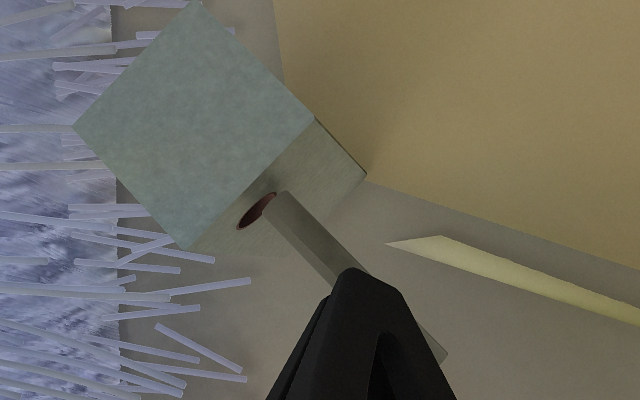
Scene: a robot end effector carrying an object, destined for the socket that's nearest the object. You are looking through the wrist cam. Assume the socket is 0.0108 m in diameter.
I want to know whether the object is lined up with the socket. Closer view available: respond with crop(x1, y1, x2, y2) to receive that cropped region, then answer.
crop(200, 130, 380, 310)
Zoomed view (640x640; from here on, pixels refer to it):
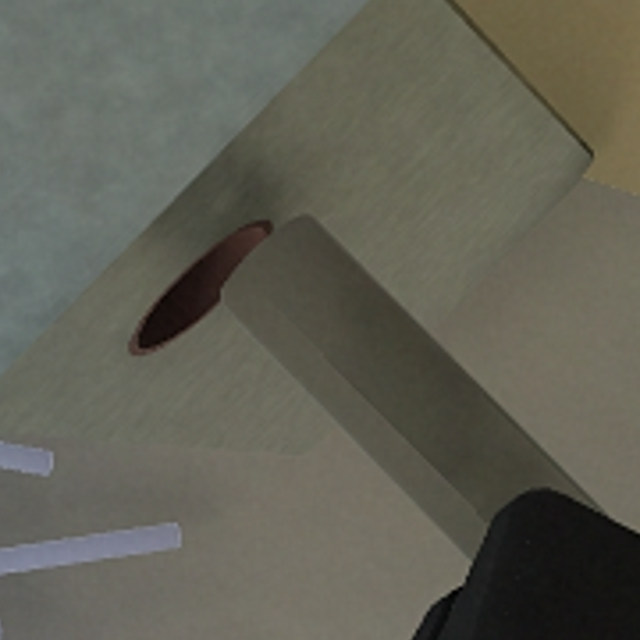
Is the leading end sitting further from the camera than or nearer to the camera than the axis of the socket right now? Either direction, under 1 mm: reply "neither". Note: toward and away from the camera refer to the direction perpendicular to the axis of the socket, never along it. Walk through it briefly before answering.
Leading end at (263, 256), socket at (201, 288)
Gap along the axis ≈ 2.0 mm
Pushed straight in, it lands at (242, 234)
Its miss has a component of 10.8 px nearer to the camera
Scale that way ≈ 4.02 px/mm
Offset = 10.8 / 4.02 = 2.7 mm
Final answer: Nearer
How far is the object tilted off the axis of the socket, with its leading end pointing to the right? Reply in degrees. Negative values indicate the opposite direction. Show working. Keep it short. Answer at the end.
Leading end at (263, 256)
20 mm back along its center line: (487, 485)
If it were straight, that would be at (484, 486)
The difference has a component of 3.6 px to the right
At about 16.43 px/mm, that's 3.6 / 16.43 = 0.2 mm
Its tail end leans asin(0.2 / 20) = 1° that way, so its leading end points to the left
Final answer: -1
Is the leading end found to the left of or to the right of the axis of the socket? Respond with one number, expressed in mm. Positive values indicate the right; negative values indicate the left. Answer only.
4.2
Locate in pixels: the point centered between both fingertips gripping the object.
(570, 579)
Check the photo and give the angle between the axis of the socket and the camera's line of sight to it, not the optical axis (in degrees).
75
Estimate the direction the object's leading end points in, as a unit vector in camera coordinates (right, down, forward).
[-0.70, -0.70, 0.18]
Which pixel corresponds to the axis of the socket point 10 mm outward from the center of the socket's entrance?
(308, 400)
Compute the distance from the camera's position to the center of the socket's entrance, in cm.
16.1 cm
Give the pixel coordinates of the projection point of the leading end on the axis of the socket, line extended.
(222, 310)
